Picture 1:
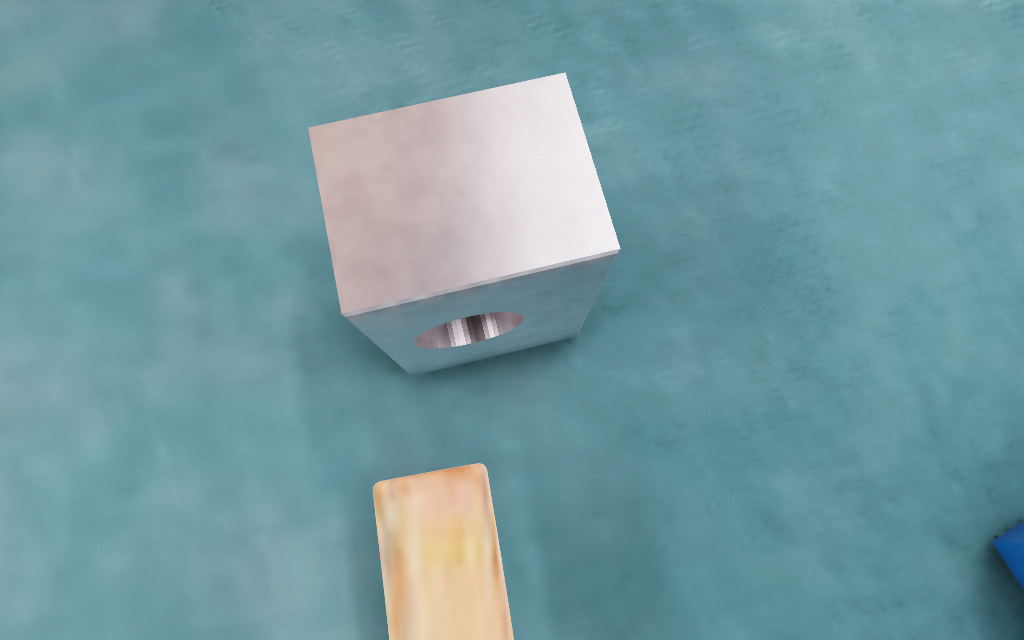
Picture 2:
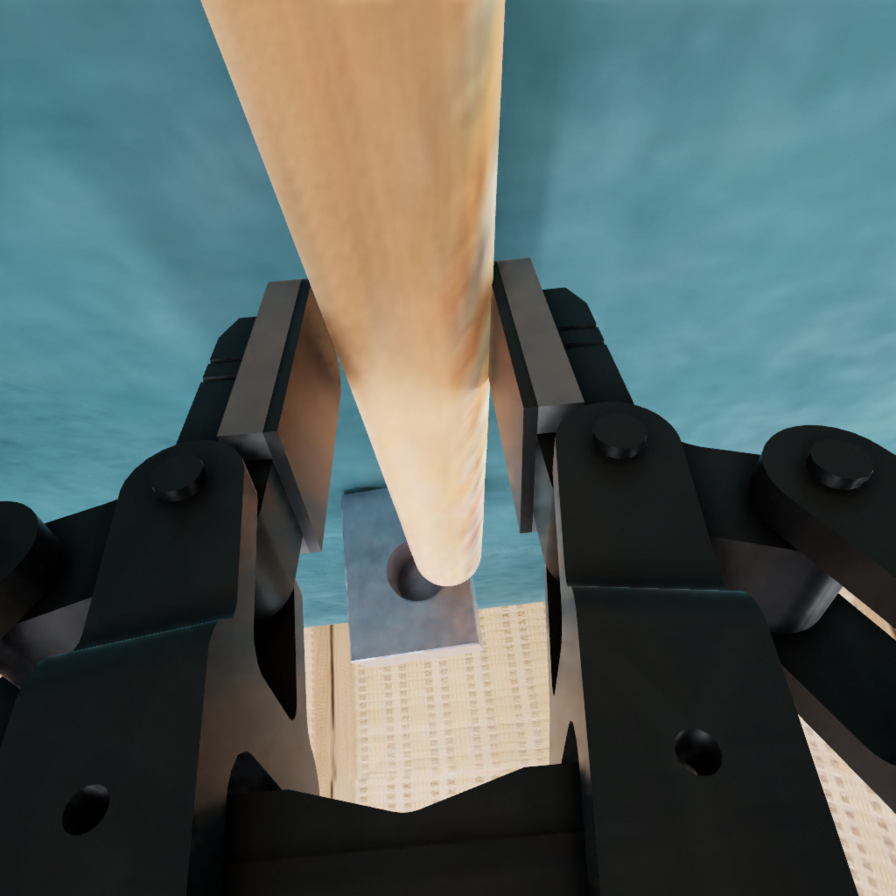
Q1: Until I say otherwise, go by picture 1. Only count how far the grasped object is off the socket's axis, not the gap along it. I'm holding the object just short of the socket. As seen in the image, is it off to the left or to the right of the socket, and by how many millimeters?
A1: To the left, 16.5 mm
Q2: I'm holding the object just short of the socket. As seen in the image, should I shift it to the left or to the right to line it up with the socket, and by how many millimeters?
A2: To the right, 16.5 mm
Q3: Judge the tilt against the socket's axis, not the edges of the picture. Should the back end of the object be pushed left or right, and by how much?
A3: Right, 4°
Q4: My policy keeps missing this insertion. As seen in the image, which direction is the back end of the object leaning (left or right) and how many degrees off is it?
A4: Left, 4 degrees
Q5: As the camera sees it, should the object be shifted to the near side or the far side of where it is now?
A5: the far side
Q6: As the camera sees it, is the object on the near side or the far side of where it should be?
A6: the near side
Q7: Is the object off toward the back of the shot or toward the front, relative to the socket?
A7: Toward the front
